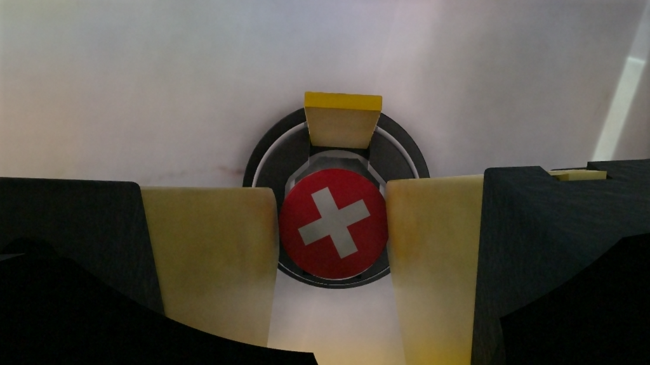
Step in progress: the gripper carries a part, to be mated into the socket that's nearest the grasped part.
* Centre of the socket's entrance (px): [335, 212]
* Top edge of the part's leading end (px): [335, 177]
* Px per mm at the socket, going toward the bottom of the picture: 4.0
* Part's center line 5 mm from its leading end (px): [334, 224]
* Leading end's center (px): [335, 227]
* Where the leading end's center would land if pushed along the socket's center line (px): [335, 212]

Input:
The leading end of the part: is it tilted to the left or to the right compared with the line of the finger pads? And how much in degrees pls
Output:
0°

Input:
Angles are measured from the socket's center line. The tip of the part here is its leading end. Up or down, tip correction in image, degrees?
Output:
Up 20°

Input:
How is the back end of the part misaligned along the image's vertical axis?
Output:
Tilted up
